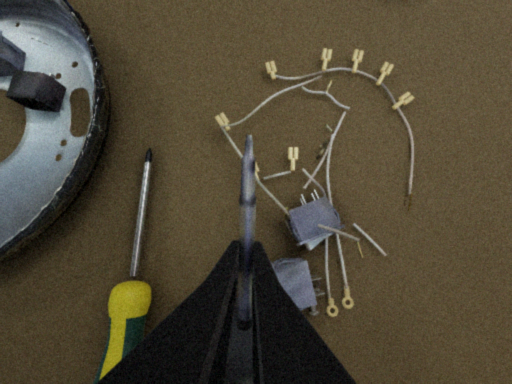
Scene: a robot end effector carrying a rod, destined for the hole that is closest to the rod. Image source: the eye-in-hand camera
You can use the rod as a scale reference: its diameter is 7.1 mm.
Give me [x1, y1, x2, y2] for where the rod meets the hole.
[200, 250, 300, 350]
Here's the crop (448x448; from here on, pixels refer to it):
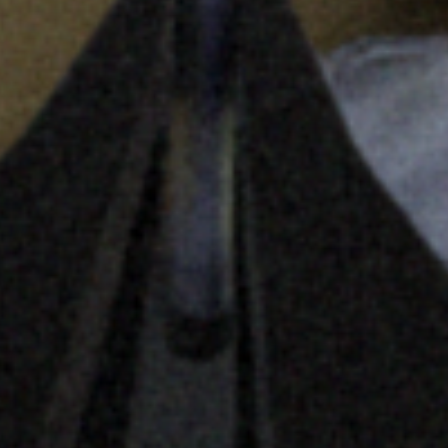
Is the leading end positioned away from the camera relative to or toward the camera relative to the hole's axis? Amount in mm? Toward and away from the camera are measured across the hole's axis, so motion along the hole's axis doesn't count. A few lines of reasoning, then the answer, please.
Leading end at (201, 295), hole at (199, 328)
Gap along the axis ≈ 2.0 mm
Pushed straight in, it lands at (203, 307)
Its miss has a component of 19.9 px away from the camera
Scale that way ≈ 7.57 px/mm
Offset = 19.9 / 7.57 = 2.6 mm
Answer: away, 2.6 mm
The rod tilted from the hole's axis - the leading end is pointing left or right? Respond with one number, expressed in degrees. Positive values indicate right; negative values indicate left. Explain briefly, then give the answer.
Leading end at (201, 295)
30 mm back along its center line: (206, 96)
If it were straight, that would be at (176, 93)
The difference has a component of 28.6 px right
At about 9.53 px/mm, that's 28.6 / 9.53 = 3.0 mm
Its tail end leans asin(3.0 / 30) = 6° that way, so its leading end points left
Answer: -6
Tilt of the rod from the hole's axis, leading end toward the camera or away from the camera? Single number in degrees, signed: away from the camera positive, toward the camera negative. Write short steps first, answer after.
Leading end at (201, 295)
30 mm back along its center line: (206, 96)
If it were straight, that would be at (176, 93)
The difference has a component of 6.8 px toward the camera
At about 6.55 px/mm, that's 6.8 / 6.55 = 1.0 mm
Its tail end leans asin(1.0 / 30) = 2° that way, so its leading end points away from the camera
Answer: 2
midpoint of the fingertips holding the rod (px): (208, 2)
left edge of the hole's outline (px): (163, 335)
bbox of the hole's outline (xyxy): [163, 297, 234, 361]
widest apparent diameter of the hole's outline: 73 px
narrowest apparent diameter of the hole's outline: 63 px
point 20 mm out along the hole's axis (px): (182, 198)
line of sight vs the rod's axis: 38°
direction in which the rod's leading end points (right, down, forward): [-0.03, 0.91, 0.41]
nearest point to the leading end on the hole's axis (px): (197, 316)
